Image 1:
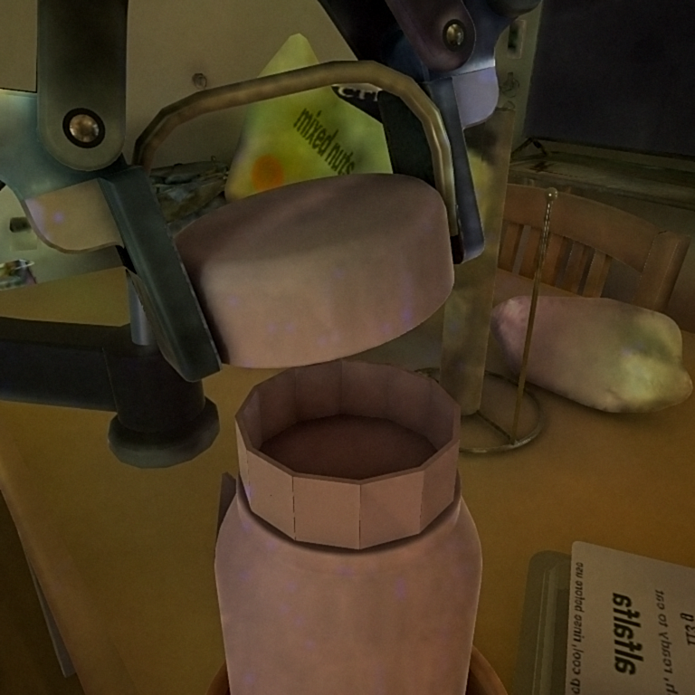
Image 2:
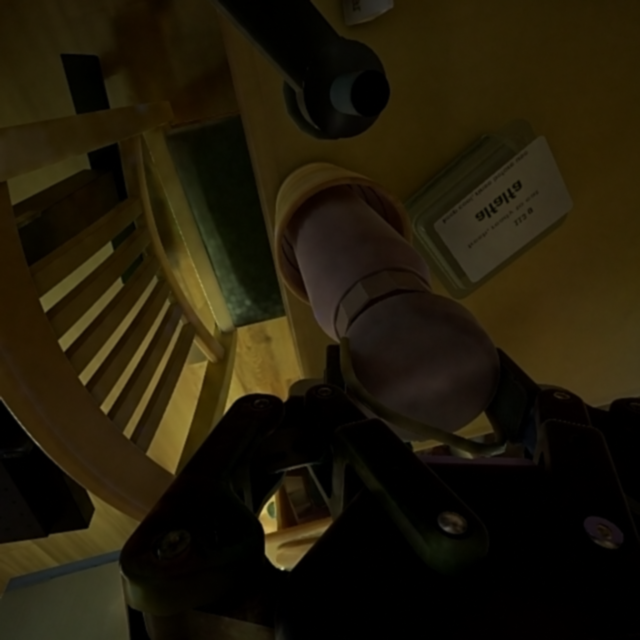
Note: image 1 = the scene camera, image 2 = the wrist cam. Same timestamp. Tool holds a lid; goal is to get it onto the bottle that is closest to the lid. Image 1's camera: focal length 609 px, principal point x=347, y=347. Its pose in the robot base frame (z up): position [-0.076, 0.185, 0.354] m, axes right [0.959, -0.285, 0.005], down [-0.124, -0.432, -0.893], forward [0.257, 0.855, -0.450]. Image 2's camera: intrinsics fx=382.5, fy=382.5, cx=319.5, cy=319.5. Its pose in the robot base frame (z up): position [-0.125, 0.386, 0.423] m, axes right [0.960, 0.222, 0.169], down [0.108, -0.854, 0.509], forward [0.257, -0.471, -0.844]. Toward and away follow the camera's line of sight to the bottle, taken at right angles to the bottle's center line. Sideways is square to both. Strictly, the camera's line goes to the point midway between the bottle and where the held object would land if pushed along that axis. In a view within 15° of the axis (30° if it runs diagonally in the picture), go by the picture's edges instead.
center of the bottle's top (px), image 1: x=349, y=411
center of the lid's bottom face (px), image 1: x=319, y=297
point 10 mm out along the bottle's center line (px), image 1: x=349, y=374
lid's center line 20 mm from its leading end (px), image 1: x=298, y=210
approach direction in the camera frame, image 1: [-0.01, 0.89, 0.45]
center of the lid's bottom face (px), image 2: x=411, y=357
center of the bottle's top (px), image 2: x=396, y=334
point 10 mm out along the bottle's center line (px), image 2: x=403, y=346
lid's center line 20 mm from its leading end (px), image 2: x=421, y=387
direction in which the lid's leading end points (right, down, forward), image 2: [0.03, -0.46, 0.89]
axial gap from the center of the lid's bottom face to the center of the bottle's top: 27 mm
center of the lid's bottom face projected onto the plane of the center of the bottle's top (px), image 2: x=389, y=323
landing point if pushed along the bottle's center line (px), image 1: x=321, y=402

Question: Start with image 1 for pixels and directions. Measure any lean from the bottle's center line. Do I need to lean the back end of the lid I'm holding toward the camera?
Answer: No.

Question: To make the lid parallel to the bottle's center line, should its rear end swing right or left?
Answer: right

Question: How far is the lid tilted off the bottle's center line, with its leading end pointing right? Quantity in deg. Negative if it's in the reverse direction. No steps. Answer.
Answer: 12

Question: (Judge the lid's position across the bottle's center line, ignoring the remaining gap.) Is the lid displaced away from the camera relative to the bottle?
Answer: Yes

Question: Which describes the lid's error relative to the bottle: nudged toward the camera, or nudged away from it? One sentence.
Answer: It's nudged away from the camera.
